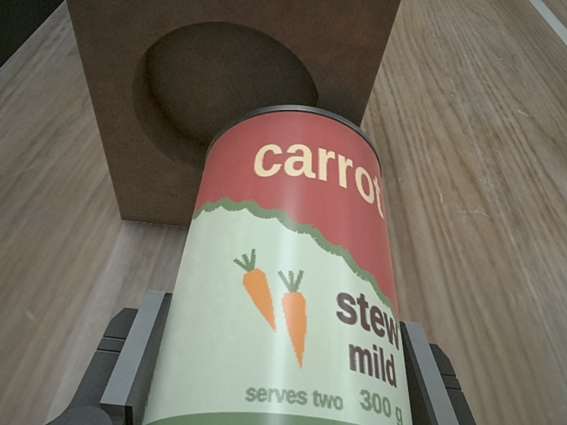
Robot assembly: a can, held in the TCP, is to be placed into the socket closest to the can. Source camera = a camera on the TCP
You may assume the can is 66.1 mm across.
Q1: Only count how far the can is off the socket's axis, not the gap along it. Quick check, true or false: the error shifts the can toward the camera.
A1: False

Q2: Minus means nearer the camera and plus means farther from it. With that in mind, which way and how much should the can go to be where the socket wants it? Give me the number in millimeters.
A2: -16.8 mm

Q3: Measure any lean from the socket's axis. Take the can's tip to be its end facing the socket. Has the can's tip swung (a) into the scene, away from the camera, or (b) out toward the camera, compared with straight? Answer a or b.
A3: b

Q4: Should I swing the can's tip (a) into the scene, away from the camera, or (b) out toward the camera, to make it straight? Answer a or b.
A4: a

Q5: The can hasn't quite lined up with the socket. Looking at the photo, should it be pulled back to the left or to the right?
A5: It should be pulled back to the left.

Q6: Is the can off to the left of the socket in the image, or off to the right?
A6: It's off to the right.

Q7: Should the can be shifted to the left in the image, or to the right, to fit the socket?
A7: It should be shifted to the left.
